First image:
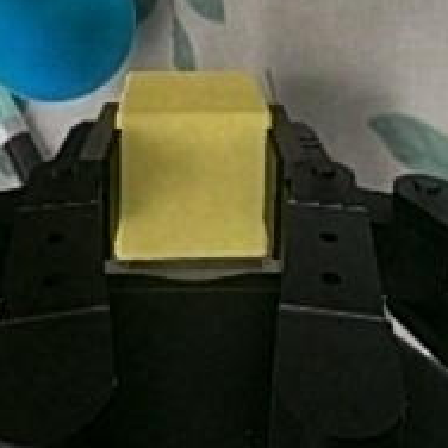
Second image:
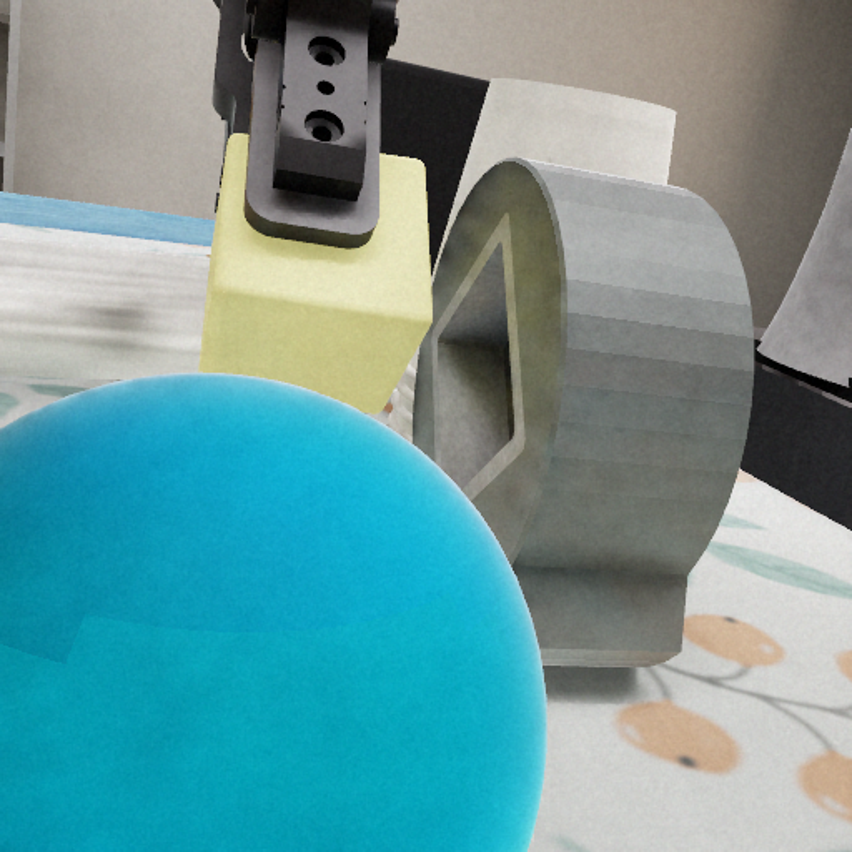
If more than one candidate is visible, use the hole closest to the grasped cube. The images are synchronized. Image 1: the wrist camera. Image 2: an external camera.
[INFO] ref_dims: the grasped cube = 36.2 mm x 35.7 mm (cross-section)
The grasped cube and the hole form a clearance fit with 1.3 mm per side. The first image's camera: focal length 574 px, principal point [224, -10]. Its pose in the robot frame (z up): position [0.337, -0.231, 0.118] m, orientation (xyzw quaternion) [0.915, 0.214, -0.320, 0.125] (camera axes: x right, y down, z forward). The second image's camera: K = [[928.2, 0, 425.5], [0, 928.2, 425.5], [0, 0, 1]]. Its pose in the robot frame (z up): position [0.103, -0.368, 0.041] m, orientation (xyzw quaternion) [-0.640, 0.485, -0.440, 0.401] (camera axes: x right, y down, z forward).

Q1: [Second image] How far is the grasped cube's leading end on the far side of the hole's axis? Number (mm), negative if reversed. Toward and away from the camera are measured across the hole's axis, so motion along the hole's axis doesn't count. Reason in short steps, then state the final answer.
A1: The second image: leading end at [403, 292], hole at [470, 380]
The first image: leading end at [190, 220], hole at [192, 230]
Let g be the gap along the axis, d the offset away from the second image's camera, and s the offset downward in the second image
s ≈ -14.9 mm
In the second image it looks 14.7 mm out along the axis: 0.95 g + 0.31 d + 0.01 s = 14.7
In the first image it looks -0.5 mm across the axis (right is positive): 0.86 d + 0.5 s = -0.5
Solving: g = 13.0 mm, d = 8.1 mm
Answer: 8.1
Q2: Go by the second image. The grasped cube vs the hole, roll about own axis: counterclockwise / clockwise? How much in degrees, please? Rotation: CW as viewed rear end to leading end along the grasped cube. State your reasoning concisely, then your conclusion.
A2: Across its leading end, its midline runs from [400, 217] to [406, 374]
Matched to the hole, that would run from [401, 215] to [405, 376]
So it's rolled about 2° counterclockwise
Answer: 2° counterclockwise
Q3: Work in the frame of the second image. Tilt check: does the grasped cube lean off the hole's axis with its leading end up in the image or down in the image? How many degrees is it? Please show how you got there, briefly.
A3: Leading end at [403, 292]
30 mm back along its center line: [244, 271]
If it were straight, that would be at [244, 271]
The difference has a component of 0.7 px down in the image
At about 5.53 px/mm, that's 0.7 / 5.53 = 0.1 mm
Its rear end leans asin(0.1 / 30) = 0° that way
Answer: 0°
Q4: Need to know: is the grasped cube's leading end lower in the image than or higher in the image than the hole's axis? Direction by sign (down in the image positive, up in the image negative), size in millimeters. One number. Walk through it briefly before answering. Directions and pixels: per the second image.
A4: Leading end at [403, 292], hole at [470, 380]
Gap along the axis ≈ 13.0 mm
Pushed straight in, it lands at [467, 301]
Its miss has a component of 78.0 px up in the image
Scale that way ≈ 5.24 px/mm
Offset = 78.0 / 5.24 = 14.9 mm
Answer: -14.9
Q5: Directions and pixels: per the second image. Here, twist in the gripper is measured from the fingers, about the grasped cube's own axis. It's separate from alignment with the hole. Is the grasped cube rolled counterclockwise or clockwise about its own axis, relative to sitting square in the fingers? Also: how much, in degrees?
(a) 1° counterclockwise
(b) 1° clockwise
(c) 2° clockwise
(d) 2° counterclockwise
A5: d
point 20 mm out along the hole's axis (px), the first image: [193, 167]
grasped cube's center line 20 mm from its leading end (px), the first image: [192, 149]
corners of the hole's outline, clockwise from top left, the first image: [134, 198], [251, 198], [263, 270], [118, 270]
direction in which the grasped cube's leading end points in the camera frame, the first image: [-0.02, 0.99, 0.14]
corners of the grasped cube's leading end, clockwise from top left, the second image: [426, 156], [435, 323], [381, 417], [378, 269]
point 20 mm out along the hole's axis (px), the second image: [367, 369]
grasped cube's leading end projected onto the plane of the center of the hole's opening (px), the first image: [189, 265]
